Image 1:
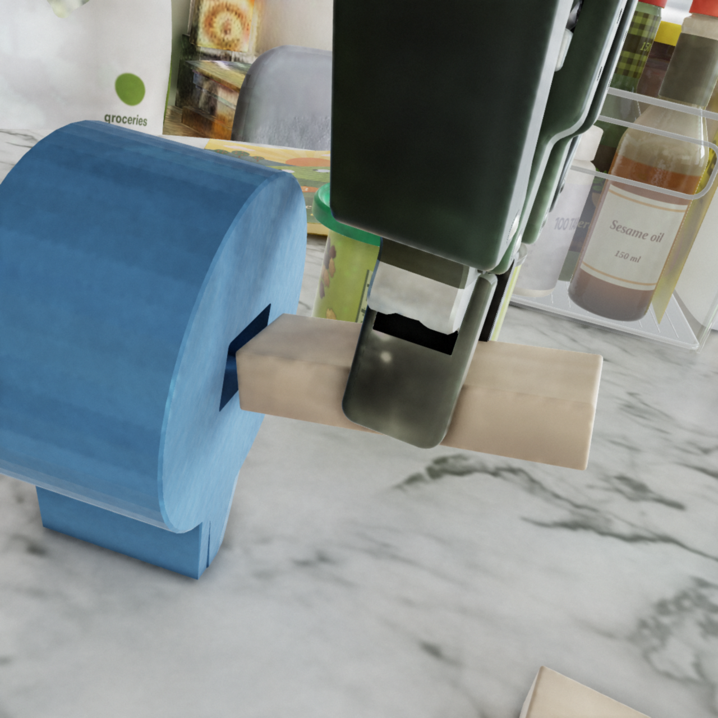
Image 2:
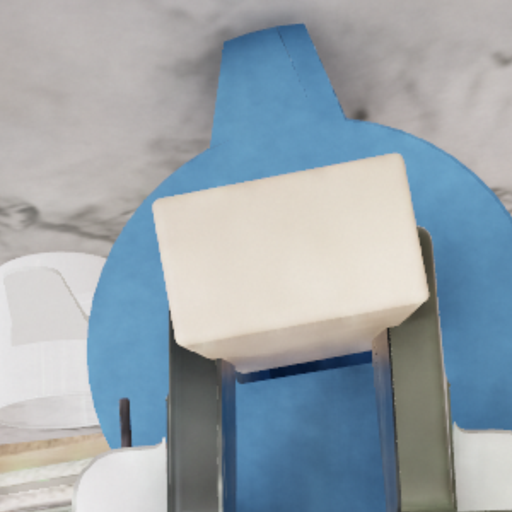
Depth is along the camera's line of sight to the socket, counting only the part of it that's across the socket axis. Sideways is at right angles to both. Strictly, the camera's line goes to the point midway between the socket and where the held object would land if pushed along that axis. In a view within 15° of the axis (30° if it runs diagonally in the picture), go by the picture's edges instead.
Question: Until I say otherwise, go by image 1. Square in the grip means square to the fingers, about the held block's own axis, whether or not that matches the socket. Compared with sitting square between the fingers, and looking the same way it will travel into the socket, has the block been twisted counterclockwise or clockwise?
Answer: counterclockwise
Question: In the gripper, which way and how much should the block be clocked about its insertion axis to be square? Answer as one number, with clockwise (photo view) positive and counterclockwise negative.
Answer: 8°
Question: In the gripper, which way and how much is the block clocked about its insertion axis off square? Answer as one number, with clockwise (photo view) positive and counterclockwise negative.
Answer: -8°
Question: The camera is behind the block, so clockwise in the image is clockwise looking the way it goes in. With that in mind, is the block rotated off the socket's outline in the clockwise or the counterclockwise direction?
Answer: It's rotated off in the counterclockwise direction.
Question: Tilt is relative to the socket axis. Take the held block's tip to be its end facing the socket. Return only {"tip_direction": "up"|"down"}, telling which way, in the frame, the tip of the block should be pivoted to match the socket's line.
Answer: {"tip_direction": "up"}
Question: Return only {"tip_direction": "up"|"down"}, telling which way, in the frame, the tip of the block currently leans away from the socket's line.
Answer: {"tip_direction": "down"}
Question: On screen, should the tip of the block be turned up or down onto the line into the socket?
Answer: up
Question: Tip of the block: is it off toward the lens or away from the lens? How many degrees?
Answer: Away from the lens, 12°
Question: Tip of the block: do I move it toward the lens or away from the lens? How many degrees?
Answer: Toward the lens, 12°
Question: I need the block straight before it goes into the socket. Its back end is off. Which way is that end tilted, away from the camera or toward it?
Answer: Toward the camera.
